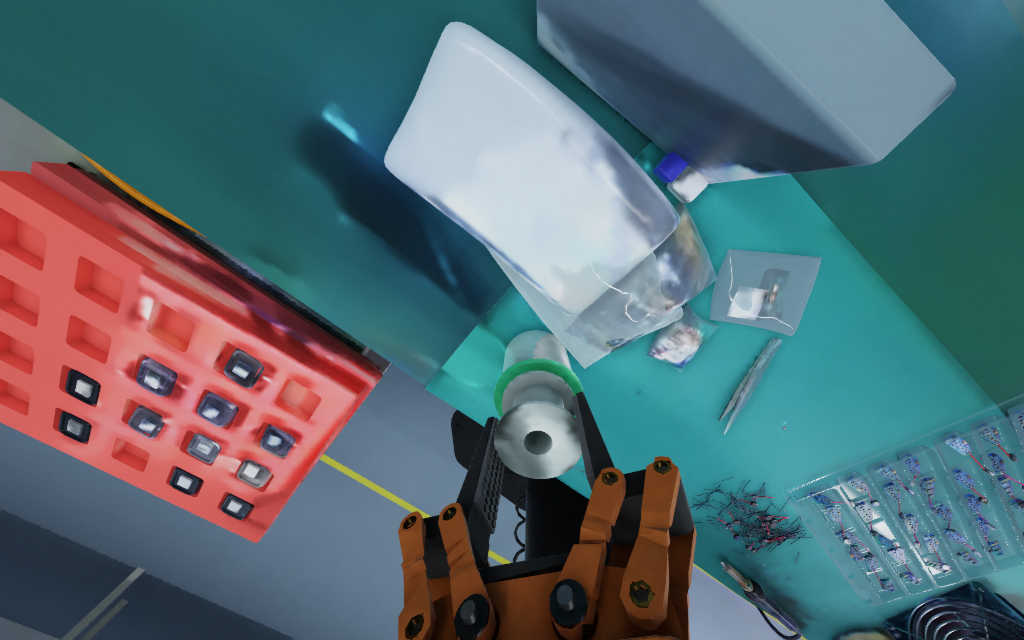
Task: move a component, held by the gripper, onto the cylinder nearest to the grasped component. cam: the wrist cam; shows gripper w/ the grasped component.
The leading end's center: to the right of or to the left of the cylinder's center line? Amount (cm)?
0.0 cm

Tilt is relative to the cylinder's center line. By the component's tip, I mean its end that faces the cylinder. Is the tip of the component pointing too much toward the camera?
No

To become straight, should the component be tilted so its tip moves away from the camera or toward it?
It should be tilted so its tip moves toward the camera.

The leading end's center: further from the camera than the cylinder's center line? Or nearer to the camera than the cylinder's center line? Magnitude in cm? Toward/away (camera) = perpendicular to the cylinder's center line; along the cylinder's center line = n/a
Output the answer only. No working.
nearer, 0.5 cm
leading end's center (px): (538, 403)
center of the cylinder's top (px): (538, 400)
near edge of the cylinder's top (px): (537, 361)
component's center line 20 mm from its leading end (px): (538, 421)
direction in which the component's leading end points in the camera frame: [0.09, -0.28, 0.96]
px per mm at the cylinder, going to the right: 1.4
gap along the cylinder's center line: 1.0 cm
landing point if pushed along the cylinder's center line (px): (538, 394)
